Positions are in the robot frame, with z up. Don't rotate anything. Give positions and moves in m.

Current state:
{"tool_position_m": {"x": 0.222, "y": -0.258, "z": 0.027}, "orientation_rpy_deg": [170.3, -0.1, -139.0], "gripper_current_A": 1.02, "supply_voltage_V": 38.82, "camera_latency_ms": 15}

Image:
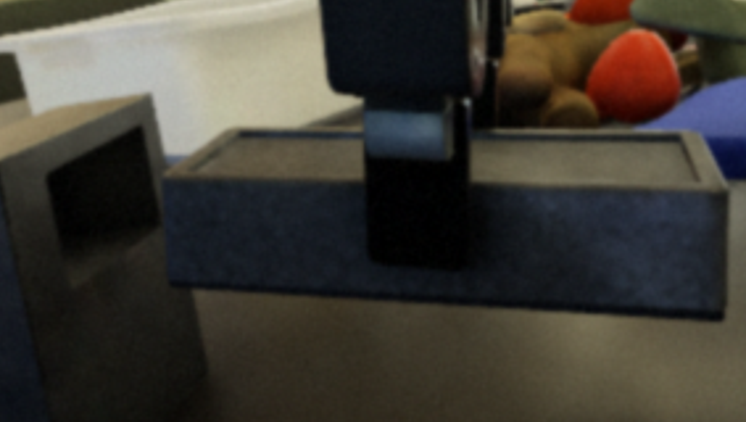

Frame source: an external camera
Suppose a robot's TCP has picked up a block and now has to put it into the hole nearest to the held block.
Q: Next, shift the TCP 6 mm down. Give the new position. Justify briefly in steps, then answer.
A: Now at {"x": 0.222, "y": -0.258, "z": 0.027}
Move by {"x": 0.000, "y": 0.000, "z": -0.006}
x: 0.222 + 0.000 = 0.222
y: -0.258 + 0.000 = -0.258
z: 0.027 - 0.006 = 0.021
Final answer: {"x": 0.222, "y": -0.258, "z": 0.021}
